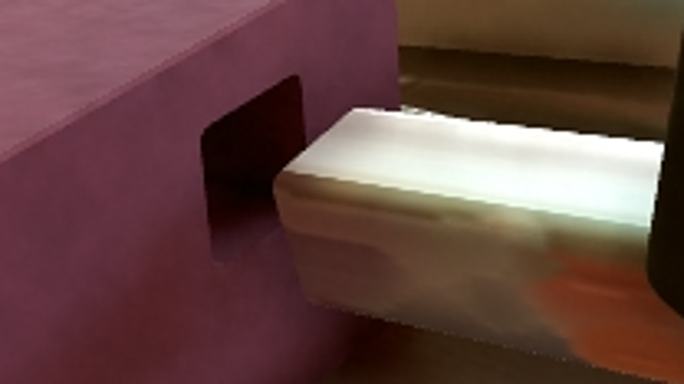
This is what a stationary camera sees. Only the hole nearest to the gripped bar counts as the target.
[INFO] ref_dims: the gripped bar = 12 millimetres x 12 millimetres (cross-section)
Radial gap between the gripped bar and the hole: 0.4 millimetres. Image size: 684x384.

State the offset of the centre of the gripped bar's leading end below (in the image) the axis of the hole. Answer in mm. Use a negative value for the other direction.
0.9
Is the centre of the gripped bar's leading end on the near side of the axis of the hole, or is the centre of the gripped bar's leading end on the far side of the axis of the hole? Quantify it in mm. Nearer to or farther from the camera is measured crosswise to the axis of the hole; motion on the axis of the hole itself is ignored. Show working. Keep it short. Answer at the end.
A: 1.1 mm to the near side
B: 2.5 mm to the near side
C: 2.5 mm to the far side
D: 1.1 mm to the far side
Leading end at (334, 205), hole at (257, 170)
Gap along the axis ≈ 6.4 mm
Pushed straight in, it lands at (270, 186)
Its miss has a component of 17.8 px to the far side
Scale that way ≈ 7.17 px/mm
Offset = 17.8 / 7.17 = 2.5 mm
=> C
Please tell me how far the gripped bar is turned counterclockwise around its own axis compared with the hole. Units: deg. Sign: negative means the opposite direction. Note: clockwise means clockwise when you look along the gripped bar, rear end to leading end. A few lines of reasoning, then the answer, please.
Across its leading end, its midline runs from (316, 140) to (352, 267)
Matched to the hole, that would run from (321, 136) to (346, 272)
So it's rolled about 7° counterclockwise
=> 7
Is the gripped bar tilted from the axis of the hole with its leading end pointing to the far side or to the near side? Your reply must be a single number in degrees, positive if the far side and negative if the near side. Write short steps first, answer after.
If it were straight, the gripped bar would be seen about 57° from end-on
It's seen about 53° from end-on
Its rear end leans 57 - 53 = 4° to the near side, so its leading end points to the far side
=> 4
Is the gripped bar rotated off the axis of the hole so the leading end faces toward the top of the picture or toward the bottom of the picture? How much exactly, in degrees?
6 degrees down
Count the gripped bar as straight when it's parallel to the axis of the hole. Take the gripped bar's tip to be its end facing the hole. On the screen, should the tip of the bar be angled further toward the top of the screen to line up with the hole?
Yes
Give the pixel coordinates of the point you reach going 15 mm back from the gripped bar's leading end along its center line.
(497, 233)
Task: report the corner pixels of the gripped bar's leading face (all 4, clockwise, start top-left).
(269, 180), (360, 102), (394, 228), (308, 309)
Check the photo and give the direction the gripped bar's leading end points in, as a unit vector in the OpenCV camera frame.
[-0.66, -0.13, 0.74]
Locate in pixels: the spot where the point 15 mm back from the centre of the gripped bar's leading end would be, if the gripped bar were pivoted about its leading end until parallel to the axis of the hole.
(500, 256)
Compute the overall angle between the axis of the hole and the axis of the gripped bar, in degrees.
8
